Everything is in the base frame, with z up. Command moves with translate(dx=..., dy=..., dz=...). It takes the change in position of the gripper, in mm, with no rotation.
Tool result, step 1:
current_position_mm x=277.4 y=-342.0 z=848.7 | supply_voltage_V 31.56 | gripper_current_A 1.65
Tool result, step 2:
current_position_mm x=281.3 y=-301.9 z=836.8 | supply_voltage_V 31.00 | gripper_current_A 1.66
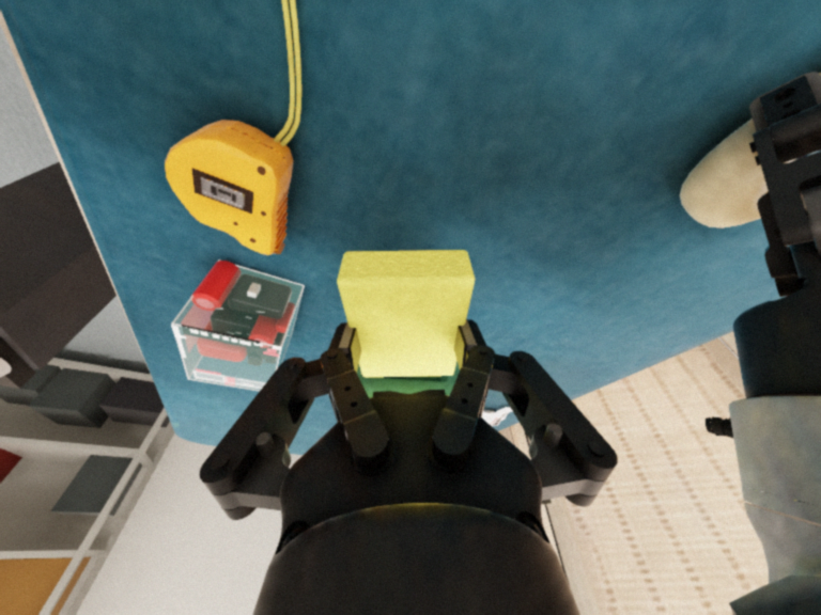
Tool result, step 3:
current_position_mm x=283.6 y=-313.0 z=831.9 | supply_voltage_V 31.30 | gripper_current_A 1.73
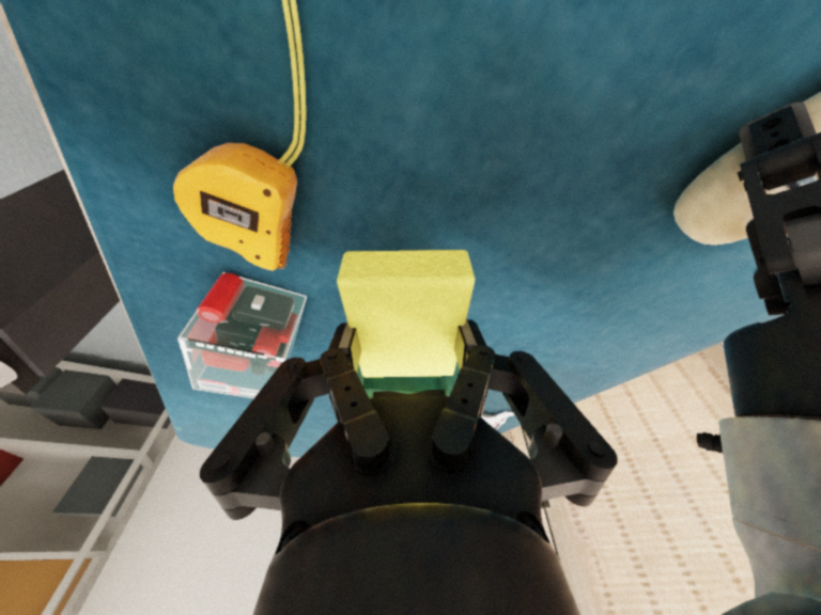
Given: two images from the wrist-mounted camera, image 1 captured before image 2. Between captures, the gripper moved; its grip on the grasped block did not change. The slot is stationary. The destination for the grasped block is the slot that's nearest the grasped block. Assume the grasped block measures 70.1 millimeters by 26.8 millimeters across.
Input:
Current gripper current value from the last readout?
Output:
1.73 A
